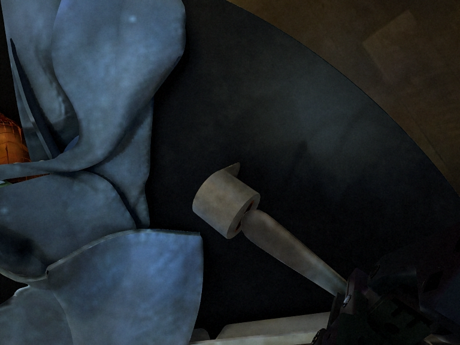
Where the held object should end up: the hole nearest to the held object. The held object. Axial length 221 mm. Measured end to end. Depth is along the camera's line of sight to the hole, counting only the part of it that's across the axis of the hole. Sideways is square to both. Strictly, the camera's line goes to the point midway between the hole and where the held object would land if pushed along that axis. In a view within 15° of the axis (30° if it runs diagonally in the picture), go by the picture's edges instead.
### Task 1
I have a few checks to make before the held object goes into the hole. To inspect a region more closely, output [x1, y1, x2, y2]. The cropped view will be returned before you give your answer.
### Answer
[200, 190, 320, 310]
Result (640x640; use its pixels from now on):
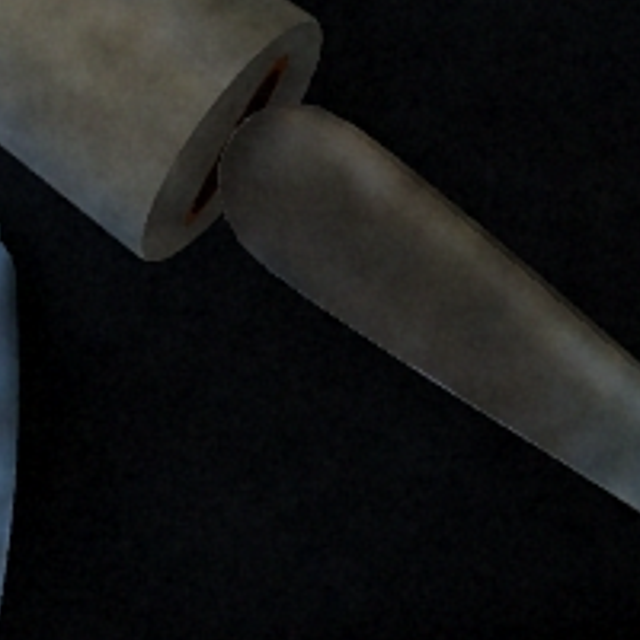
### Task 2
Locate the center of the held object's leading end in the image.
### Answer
(230, 138)
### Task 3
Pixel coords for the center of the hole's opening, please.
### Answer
(235, 142)
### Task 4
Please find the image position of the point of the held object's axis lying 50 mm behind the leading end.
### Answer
(592, 408)
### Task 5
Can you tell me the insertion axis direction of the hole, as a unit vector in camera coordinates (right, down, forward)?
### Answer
[-0.76, -0.52, 0.39]
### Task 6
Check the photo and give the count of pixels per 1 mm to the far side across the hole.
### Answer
2.0
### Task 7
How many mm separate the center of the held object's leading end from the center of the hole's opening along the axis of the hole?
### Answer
0.5 mm
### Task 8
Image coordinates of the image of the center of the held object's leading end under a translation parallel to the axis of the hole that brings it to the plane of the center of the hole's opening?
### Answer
(226, 136)
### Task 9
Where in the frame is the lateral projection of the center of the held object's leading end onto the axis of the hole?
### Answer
(239, 144)
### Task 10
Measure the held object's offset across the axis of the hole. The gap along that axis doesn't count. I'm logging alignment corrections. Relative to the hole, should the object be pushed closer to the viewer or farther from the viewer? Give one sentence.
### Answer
It should be pushed farther from the viewer.
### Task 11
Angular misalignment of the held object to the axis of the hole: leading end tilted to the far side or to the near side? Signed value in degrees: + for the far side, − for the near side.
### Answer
+0.6
